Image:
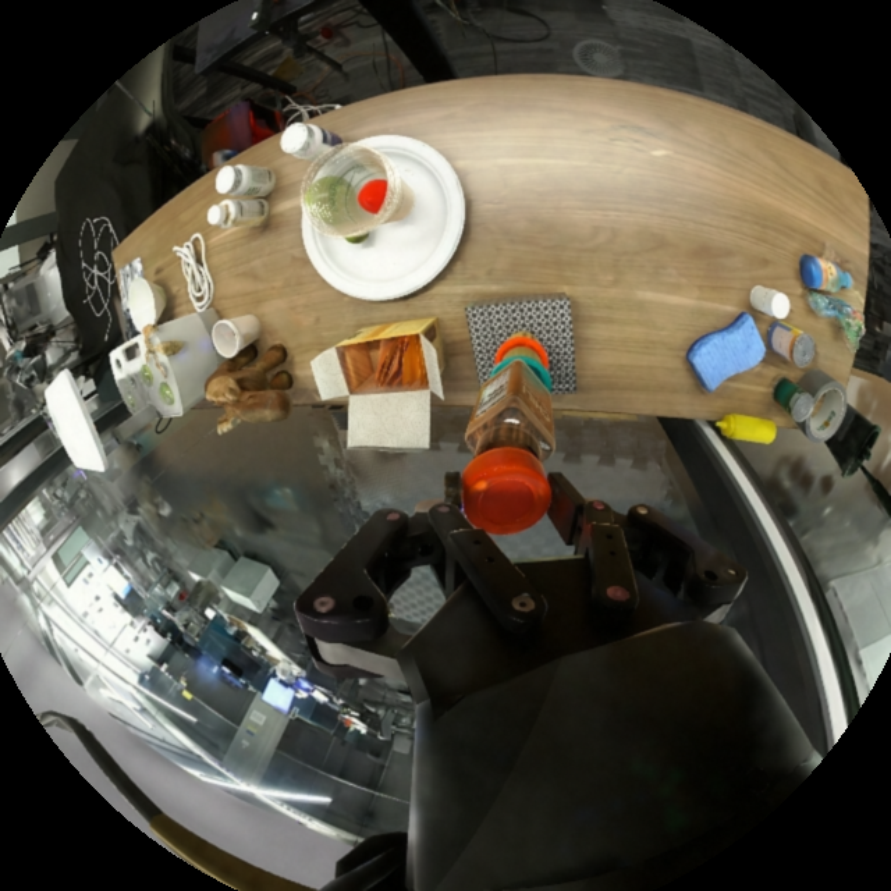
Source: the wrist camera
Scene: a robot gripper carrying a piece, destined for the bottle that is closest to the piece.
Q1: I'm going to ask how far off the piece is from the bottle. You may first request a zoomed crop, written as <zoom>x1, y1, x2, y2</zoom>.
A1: <zoom>420, 380, 570, 530</zoom>
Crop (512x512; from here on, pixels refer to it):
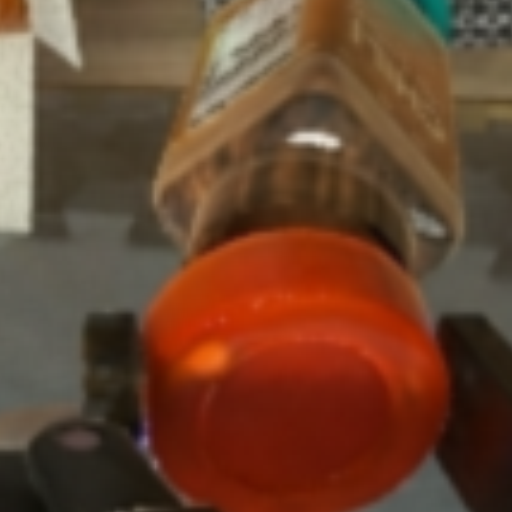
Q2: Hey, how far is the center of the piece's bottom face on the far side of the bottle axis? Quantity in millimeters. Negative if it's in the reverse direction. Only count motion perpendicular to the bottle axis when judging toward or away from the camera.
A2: 0
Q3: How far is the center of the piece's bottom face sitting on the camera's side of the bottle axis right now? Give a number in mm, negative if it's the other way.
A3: 0
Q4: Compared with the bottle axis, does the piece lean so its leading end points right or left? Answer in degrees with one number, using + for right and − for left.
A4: -13
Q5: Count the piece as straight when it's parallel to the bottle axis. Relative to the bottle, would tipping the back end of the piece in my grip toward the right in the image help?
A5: No
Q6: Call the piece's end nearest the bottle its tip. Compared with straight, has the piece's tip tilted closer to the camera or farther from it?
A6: Farther from the camera.
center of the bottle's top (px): (294, 296)
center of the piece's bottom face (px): (285, 355)
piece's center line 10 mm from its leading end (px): (295, 397)
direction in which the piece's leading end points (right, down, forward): [0.00, -0.51, 0.86]
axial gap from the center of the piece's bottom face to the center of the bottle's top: 14 mm
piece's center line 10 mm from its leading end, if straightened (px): (278, 399)
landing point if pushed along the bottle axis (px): (293, 299)
